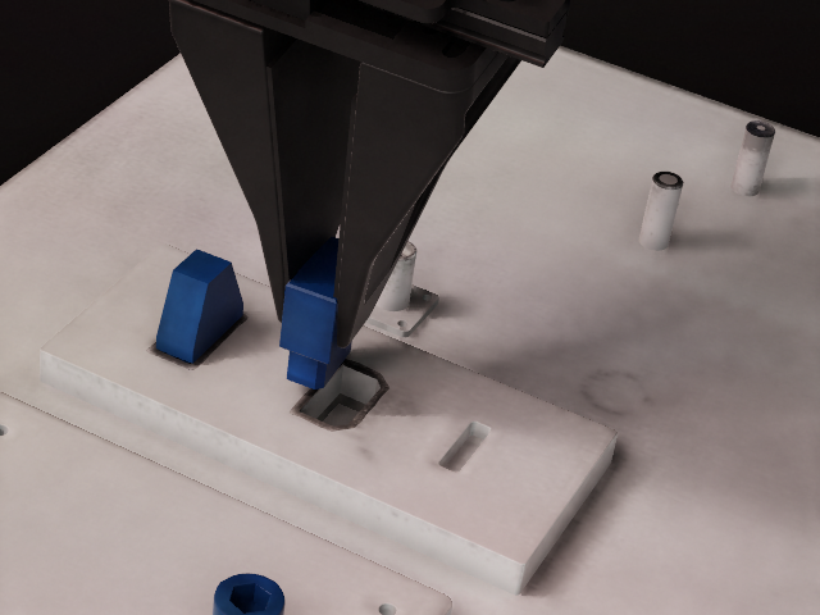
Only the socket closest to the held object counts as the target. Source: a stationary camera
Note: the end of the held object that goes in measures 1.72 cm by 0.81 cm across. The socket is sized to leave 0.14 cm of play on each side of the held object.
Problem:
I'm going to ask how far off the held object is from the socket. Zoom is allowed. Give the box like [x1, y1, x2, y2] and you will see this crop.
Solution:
[210, 220, 470, 480]
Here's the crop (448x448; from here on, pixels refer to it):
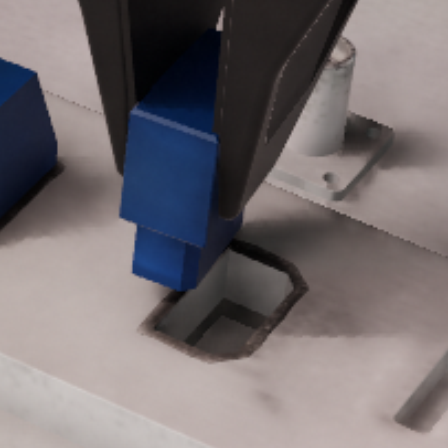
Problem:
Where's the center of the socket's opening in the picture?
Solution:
[229, 302]
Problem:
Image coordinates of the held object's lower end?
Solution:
[189, 246]
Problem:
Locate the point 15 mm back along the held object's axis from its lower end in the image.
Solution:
[201, 151]
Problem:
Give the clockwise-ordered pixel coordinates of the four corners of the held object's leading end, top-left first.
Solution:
[188, 198], [246, 219], [190, 295], [130, 273]
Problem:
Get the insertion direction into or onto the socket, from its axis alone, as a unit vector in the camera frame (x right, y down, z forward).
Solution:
[-0.13, 0.79, 0.60]
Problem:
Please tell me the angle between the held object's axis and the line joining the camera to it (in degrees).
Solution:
51
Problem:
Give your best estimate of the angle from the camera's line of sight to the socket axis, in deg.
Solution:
50
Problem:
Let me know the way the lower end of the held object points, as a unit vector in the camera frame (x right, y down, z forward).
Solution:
[-0.12, 0.79, 0.61]
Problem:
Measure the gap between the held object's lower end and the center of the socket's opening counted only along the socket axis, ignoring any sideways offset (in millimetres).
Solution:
4
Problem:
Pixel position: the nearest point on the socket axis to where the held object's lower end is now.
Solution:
[232, 278]
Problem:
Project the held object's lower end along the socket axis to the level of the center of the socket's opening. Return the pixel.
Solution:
[186, 270]
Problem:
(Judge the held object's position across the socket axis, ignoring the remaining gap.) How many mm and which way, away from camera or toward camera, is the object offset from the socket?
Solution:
5 mm away from the camera.
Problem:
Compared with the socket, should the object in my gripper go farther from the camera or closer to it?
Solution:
It should go closer to the camera.
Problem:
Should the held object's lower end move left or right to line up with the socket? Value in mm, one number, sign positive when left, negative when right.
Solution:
-6
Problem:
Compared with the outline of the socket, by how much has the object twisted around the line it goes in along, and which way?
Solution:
Anticlockwise, 5°.
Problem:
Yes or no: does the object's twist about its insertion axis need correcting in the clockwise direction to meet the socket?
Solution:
Yes
